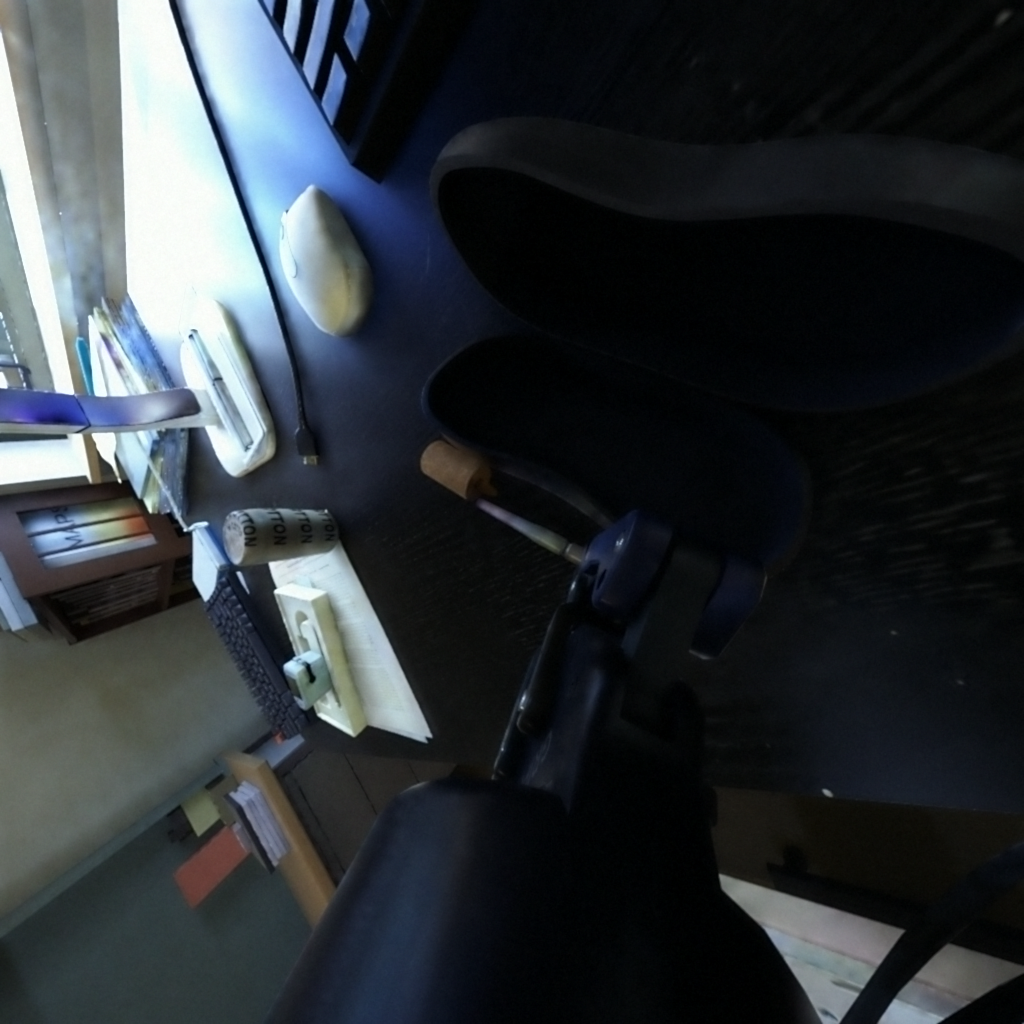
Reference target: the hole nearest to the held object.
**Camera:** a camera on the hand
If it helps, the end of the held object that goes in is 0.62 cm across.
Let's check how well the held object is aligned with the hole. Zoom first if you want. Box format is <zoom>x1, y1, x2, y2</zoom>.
<zoom>430, 450, 530, 550</zoom>
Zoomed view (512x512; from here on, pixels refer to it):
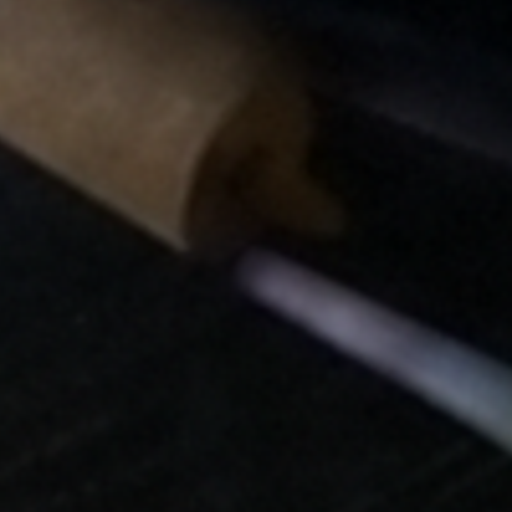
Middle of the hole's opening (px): [249, 173]
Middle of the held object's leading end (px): [241, 263]
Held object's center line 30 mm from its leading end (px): [454, 377]
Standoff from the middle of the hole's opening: 1 mm
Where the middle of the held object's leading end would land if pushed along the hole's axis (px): [233, 258]
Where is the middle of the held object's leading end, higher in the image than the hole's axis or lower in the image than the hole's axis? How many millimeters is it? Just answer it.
Lower, 10 mm
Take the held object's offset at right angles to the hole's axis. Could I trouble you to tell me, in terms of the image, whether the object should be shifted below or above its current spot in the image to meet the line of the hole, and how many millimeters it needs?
Above, 10 mm
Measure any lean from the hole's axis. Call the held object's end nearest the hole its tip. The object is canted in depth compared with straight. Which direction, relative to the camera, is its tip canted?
Toward the camera
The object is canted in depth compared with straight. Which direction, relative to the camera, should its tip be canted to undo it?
Away from the camera
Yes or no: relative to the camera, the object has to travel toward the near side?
Yes
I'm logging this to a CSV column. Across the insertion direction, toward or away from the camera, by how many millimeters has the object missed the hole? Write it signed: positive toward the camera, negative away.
-8
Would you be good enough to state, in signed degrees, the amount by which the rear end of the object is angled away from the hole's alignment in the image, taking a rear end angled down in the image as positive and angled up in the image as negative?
-3°
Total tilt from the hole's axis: 4°
